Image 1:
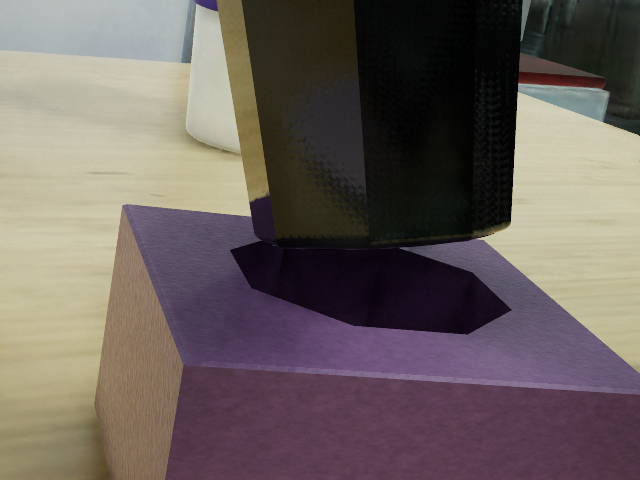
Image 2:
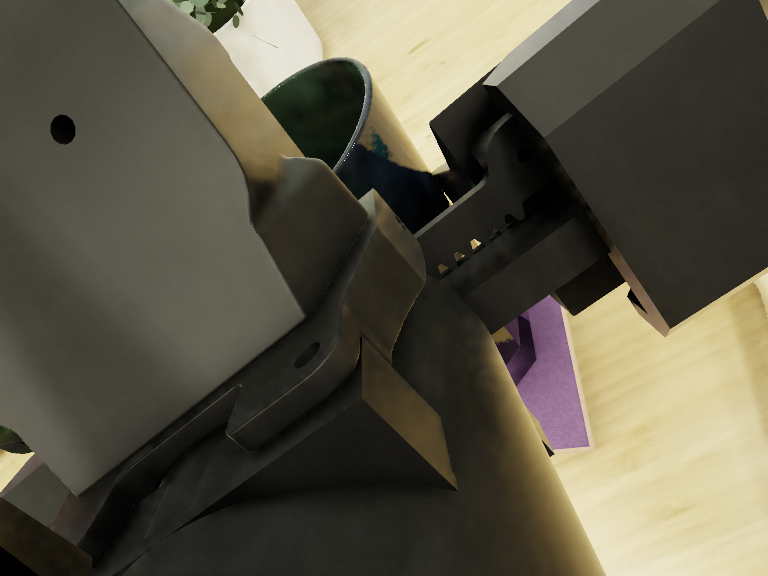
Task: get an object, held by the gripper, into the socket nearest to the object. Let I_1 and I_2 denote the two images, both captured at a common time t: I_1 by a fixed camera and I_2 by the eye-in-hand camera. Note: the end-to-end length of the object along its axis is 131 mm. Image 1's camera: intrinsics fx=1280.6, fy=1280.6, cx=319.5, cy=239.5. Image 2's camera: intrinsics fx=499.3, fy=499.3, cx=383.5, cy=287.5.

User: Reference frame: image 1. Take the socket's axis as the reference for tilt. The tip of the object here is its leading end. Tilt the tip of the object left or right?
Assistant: Left

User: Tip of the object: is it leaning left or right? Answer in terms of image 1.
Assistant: Right.

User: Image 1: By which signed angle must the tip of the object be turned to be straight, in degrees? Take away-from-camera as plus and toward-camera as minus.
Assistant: +9°

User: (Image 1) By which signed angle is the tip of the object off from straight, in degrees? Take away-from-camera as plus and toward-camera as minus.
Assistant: -9°
